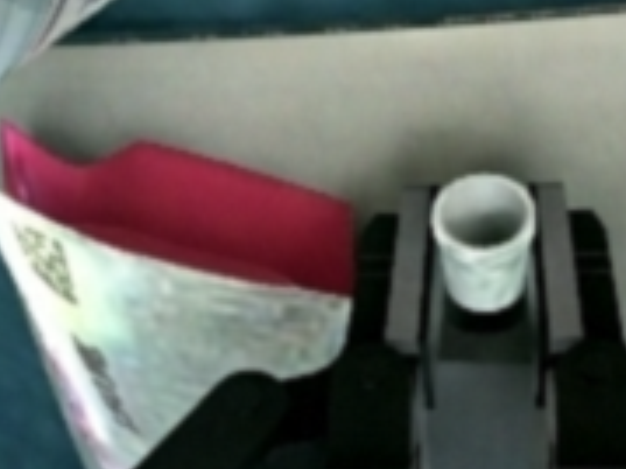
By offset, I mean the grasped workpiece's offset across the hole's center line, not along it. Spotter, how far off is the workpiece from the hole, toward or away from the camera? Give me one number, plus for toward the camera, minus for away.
+5 mm
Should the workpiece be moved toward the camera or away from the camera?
away from the camera
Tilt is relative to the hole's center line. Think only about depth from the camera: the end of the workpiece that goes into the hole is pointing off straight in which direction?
Away from the camera
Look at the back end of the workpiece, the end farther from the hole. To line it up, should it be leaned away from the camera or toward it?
Away
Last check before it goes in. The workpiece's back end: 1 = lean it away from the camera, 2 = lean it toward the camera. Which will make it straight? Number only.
1
